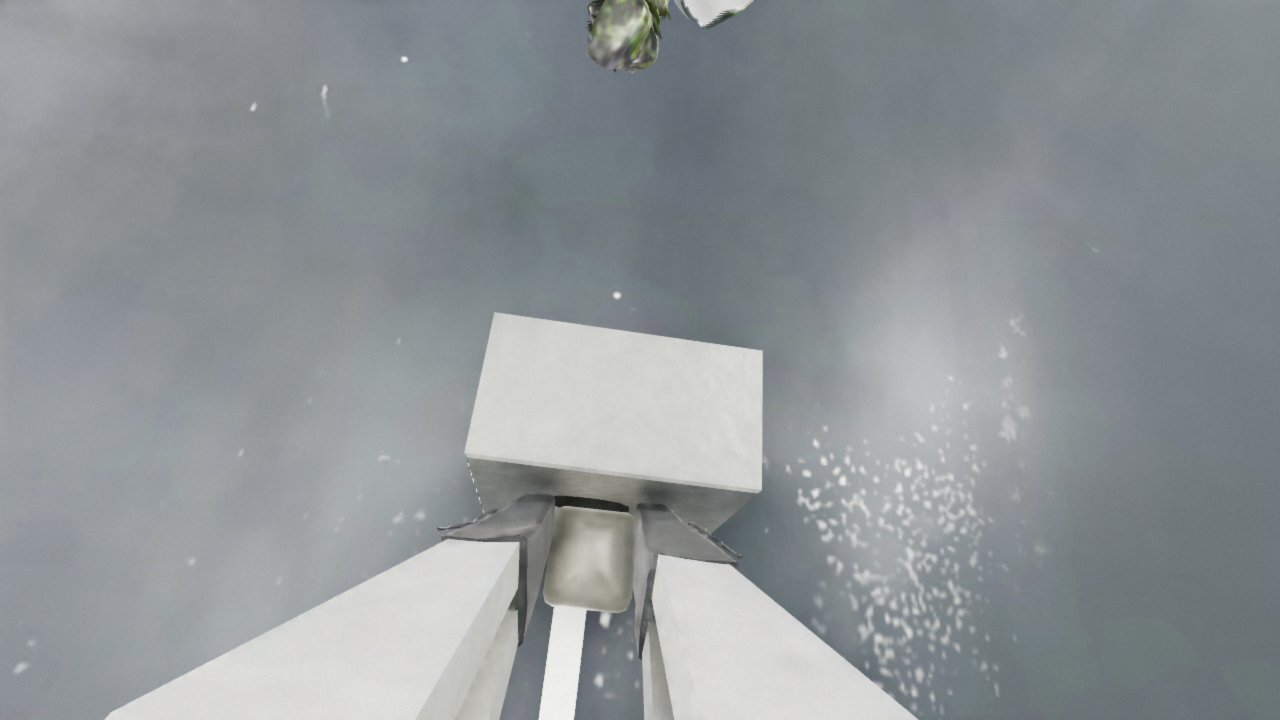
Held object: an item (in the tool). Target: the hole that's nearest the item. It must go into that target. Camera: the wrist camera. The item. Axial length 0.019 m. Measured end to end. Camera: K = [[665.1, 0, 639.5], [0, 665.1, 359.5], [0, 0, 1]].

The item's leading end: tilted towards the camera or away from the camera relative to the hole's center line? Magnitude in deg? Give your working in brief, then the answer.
If it were straight, the item would be seen about 77° from end-on
It's seen about 71° from end-on
Its tail end leans 77 - 71 = 6° towards the camera, so its leading end points away from the camera
So: Away, 6°
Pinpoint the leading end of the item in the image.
(595, 512)
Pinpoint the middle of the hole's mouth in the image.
(587, 505)
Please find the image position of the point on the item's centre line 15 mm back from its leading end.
(588, 585)
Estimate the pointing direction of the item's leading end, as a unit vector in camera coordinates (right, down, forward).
[0.06, -0.84, 0.54]
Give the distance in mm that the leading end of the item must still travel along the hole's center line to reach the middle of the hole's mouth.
1.4 mm
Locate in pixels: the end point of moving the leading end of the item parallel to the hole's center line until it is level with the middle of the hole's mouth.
(596, 505)
